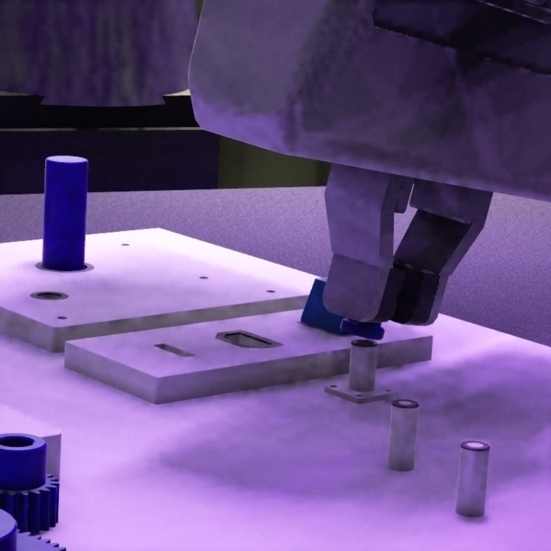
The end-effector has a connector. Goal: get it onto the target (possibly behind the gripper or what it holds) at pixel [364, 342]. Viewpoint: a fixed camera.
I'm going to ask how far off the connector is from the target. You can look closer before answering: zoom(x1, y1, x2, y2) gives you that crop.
zoom(320, 280, 420, 380)
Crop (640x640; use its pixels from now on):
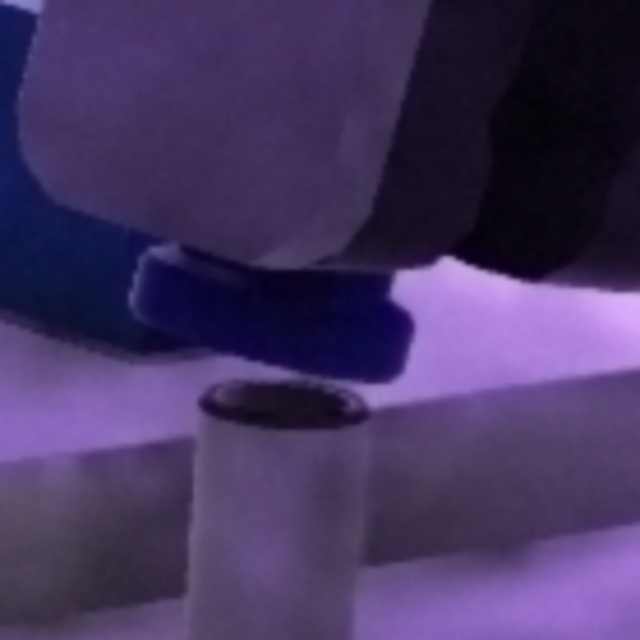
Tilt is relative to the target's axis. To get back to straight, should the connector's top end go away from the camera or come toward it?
Toward
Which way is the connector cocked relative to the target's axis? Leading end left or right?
Left
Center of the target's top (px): (284,398)
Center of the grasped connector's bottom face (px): (263,347)
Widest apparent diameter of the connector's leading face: 283 px
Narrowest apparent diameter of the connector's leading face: 34 px
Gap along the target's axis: 2.9 mm
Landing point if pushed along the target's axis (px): (260,404)
